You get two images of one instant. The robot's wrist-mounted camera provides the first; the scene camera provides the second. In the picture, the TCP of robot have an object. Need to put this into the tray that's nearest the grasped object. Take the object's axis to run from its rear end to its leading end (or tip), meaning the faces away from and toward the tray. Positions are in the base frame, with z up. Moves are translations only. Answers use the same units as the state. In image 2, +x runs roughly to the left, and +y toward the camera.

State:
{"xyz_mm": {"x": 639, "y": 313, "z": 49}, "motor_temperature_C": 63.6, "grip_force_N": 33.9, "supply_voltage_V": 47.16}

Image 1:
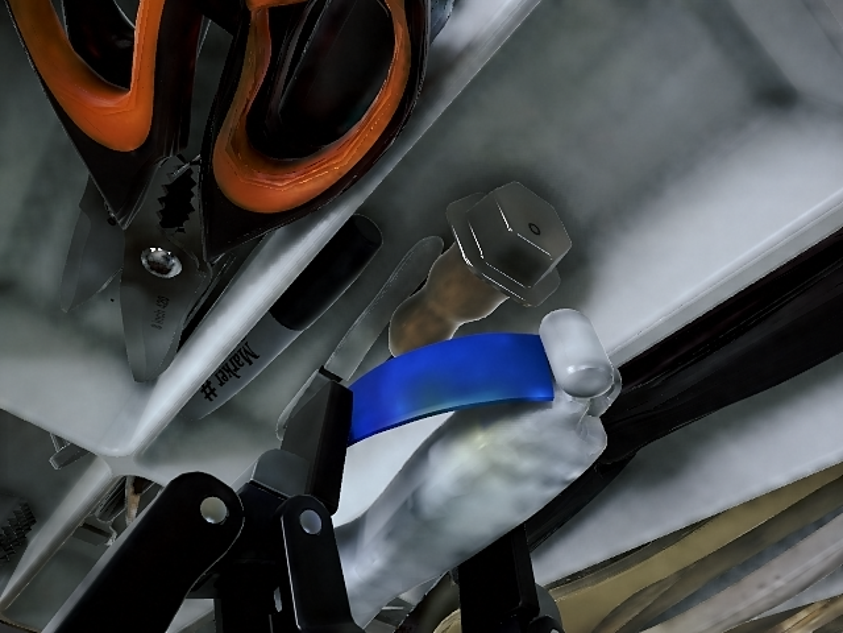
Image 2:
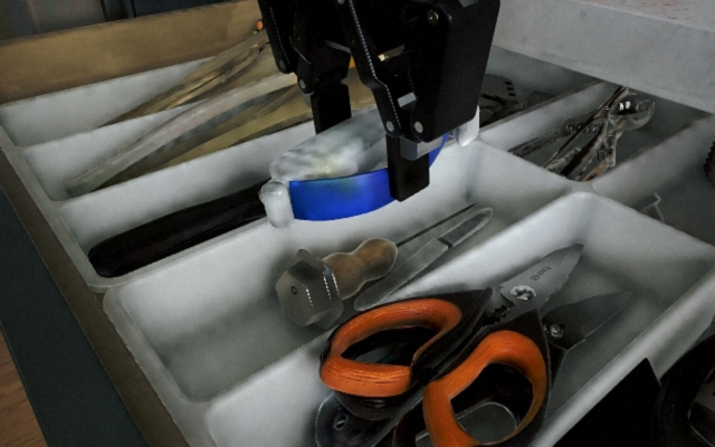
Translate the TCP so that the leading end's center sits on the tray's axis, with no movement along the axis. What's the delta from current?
{"x": 3, "y": 10, "z": 0}
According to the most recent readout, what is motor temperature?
63.6 C
